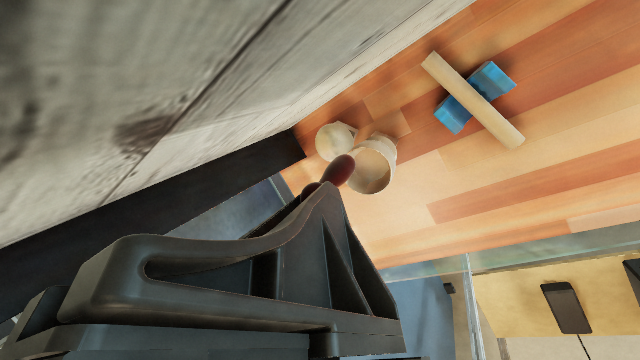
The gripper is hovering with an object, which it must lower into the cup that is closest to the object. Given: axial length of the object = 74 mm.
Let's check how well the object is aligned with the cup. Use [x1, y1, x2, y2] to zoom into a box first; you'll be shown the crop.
[270, 70, 430, 230]
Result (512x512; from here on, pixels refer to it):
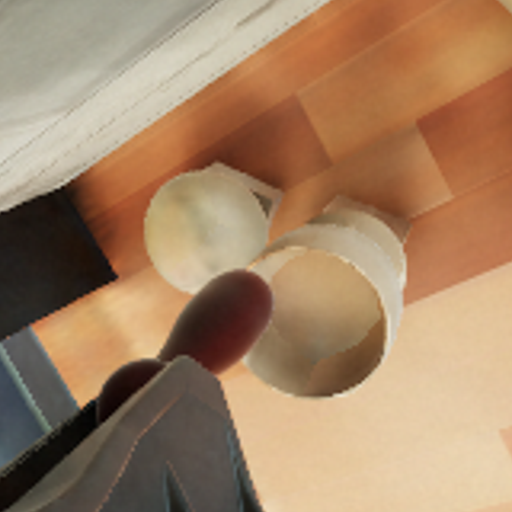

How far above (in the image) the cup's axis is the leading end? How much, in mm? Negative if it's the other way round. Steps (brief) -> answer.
Leading end at (242, 300), cup at (304, 326)
Gap along the axis ≈ 24.6 mm
Pushed straight in, it lands at (269, 271)
Its miss has a component of 50.1 px up in the image
Scale that way ≈ 3.32 px/mm
Offset = 50.1 / 3.32 = 15.1 mm
So: 15.1

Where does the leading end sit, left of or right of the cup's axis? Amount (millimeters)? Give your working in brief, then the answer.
Leading end at (242, 300), cup at (304, 326)
Gap along the axis ≈ 24.6 mm
Pushed straight in, it lands at (269, 271)
Its miss has a component of 39.3 px left
Scale that way ≈ 3.49 px/mm
Offset = 39.3 / 3.49 = 11.3 mm
So: Left, 11.3 mm
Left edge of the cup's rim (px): (229, 315)
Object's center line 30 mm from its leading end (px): (204, 342)
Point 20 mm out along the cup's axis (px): (286, 354)
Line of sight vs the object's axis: 25 degrees
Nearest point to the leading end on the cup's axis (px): (281, 361)
